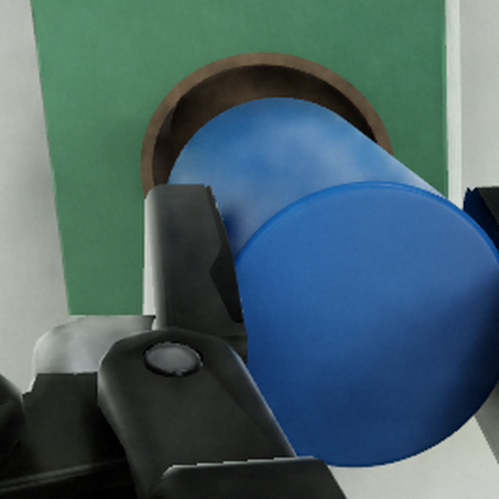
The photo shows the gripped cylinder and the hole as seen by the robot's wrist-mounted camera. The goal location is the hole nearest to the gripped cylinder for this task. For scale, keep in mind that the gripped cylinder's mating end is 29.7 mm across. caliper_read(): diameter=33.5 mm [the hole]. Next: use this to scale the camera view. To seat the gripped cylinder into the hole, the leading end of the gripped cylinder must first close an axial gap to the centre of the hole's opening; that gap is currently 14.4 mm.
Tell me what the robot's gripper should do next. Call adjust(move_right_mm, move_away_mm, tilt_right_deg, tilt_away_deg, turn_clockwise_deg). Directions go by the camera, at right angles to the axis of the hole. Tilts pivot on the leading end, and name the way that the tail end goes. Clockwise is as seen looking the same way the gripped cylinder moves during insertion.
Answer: adjust(-2.7, 2.5, -12, 16, 0)
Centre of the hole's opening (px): (264, 174)
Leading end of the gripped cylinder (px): (273, 204)
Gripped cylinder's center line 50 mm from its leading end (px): (346, 300)
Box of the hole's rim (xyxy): [152, 64, 382, 278]
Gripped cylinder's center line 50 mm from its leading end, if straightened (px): (200, 376)
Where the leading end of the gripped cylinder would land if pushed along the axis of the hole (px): (288, 167)
